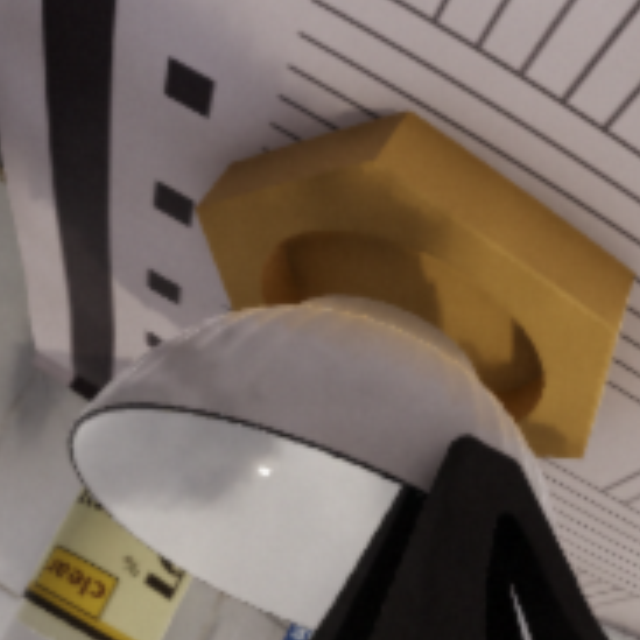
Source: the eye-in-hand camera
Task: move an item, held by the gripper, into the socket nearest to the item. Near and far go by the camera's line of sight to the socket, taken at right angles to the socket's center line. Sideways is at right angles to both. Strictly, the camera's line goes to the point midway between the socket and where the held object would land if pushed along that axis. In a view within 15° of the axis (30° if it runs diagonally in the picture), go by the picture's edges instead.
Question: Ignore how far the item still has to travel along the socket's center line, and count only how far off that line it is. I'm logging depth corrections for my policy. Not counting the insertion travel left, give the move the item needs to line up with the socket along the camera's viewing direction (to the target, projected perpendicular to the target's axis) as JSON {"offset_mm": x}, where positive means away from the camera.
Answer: {"offset_mm": 5.2}

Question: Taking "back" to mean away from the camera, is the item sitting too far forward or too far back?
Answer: too far forward

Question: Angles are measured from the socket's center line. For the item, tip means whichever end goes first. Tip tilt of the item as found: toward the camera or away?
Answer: As found, the tip is tilted 5° away from the camera.

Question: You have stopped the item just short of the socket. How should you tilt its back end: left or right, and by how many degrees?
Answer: Left, 4°

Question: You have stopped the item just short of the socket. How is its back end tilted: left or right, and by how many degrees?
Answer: Right, 4°
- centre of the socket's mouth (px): (396, 342)
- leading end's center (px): (377, 368)
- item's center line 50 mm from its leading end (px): (309, 541)
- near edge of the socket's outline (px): (439, 260)
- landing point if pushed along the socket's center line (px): (396, 331)
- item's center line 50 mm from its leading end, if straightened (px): (291, 540)
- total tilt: 7 degrees
